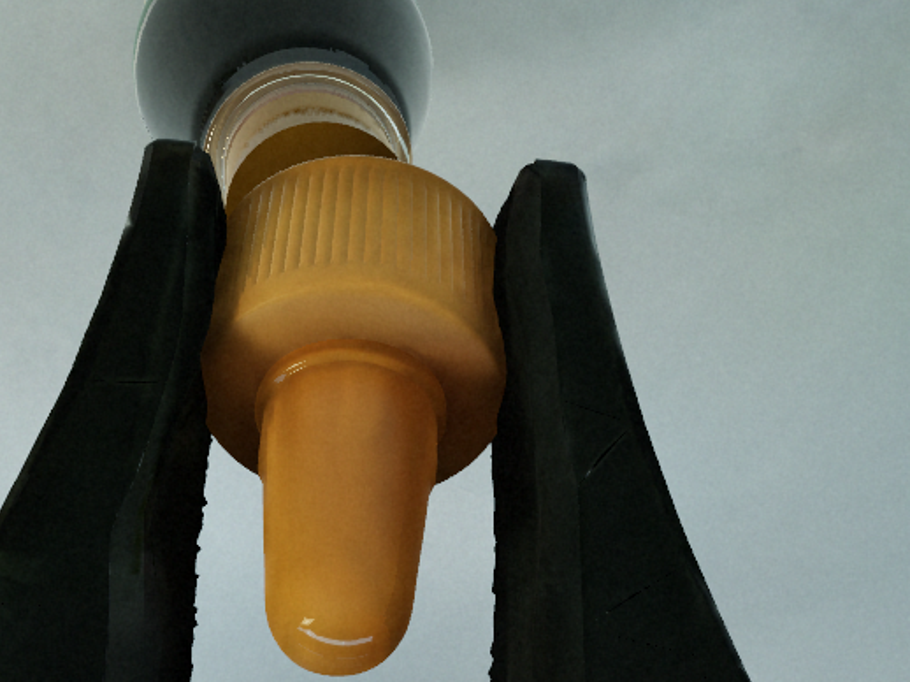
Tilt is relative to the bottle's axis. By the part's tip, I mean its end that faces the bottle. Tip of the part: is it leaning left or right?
Right.

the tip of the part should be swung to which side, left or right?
left

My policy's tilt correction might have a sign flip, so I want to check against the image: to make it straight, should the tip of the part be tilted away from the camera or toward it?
The tip should be tilted away from the camera.

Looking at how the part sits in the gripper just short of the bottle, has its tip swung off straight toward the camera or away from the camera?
Its tip has swung 11.6° toward the camera.

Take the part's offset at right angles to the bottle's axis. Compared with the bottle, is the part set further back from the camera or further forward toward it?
Further forward

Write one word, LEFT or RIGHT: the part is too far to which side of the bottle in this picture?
RIGHT

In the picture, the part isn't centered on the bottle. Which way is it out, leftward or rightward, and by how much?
Rightward, 2.6 mm
